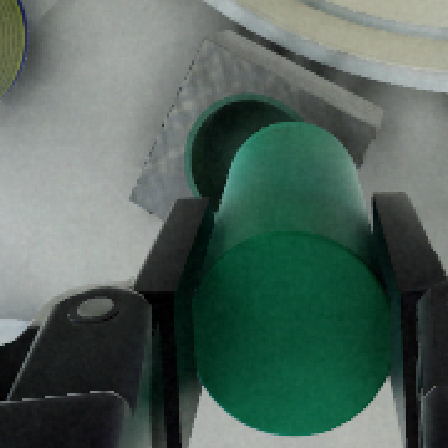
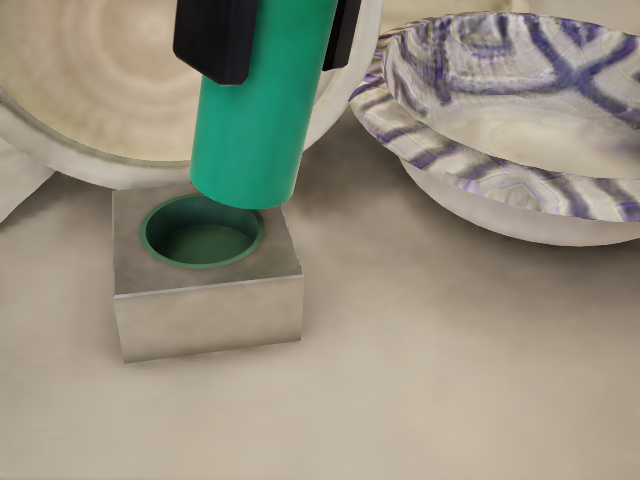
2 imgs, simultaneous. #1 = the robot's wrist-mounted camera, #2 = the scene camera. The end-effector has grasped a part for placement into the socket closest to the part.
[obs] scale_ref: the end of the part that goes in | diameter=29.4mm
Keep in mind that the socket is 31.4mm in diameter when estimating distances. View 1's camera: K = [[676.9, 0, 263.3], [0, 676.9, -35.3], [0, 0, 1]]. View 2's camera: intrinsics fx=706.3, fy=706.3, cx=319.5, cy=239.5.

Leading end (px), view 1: (293, 185)
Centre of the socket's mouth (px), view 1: (250, 163)
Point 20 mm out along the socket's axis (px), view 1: (229, 187)
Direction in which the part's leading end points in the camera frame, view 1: [0.05, -0.03, 1.00]
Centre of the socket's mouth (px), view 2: (202, 228)
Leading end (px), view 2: (241, 180)
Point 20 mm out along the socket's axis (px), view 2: (199, 168)
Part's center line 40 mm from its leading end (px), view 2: (267, 43)
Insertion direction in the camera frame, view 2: [-0.06, 0.78, 0.62]
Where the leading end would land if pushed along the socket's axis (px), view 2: (242, 214)
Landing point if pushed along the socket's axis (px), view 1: (301, 170)

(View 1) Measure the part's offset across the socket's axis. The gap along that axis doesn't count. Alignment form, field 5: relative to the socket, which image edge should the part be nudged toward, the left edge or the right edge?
Left edge

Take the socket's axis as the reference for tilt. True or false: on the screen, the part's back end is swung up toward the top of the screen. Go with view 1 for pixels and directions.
False

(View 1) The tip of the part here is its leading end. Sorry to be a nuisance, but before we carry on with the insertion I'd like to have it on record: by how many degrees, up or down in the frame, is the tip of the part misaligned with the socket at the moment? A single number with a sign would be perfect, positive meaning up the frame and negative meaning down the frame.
+3°

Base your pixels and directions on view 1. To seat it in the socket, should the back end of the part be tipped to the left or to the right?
left

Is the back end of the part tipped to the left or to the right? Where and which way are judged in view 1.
right
